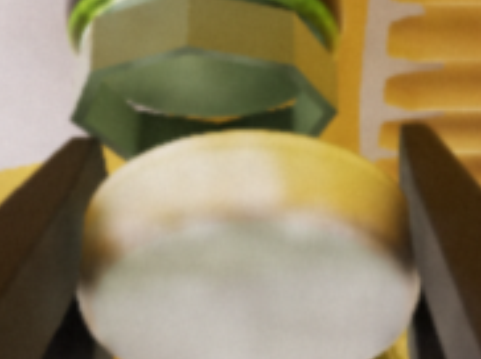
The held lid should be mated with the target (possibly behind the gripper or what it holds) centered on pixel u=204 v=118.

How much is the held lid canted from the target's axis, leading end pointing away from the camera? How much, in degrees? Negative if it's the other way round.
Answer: 14
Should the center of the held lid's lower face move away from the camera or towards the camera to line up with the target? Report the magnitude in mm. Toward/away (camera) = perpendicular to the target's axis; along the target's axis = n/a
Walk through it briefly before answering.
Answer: Leading end at (251, 235), target at (204, 118)
Gap along the axis ≈ 12.9 mm
Pushed straight on, it lands at (251, 121)
Its miss has a component of 2.0 px away from the camera
Scale that way ≈ 4.51 px/mm
Offset = 2.0 / 4.51 = 0.4 mm
Final answer: 0.4 mm towards
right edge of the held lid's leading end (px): (413, 236)
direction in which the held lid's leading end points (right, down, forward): [-0.08, -0.78, 0.62]
